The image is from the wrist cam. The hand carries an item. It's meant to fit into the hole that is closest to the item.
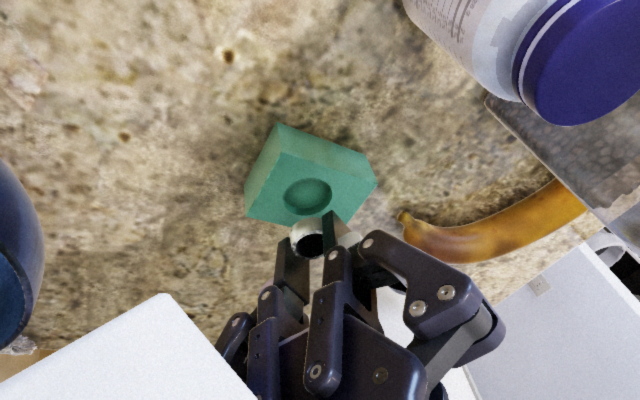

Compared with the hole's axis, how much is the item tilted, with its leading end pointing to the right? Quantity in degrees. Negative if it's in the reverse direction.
0
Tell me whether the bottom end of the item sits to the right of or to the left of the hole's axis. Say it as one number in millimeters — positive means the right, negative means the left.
-2.9
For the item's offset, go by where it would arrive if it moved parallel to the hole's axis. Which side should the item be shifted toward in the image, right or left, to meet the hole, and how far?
Right, 2.9 mm
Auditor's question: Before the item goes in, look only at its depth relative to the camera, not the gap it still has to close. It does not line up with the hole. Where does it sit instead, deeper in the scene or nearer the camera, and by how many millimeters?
Deeper in the scene, 7.7 mm
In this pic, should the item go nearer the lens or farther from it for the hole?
Nearer
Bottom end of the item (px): (310, 231)
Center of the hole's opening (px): (307, 197)
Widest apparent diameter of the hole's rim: 50 px
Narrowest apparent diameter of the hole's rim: 37 px
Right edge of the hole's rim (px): (332, 192)
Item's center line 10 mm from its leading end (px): (313, 244)
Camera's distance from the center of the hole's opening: 22.4 cm
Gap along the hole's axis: 20.0 mm
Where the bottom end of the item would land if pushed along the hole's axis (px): (305, 207)
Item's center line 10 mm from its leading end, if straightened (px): (313, 245)
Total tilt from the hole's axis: 1°
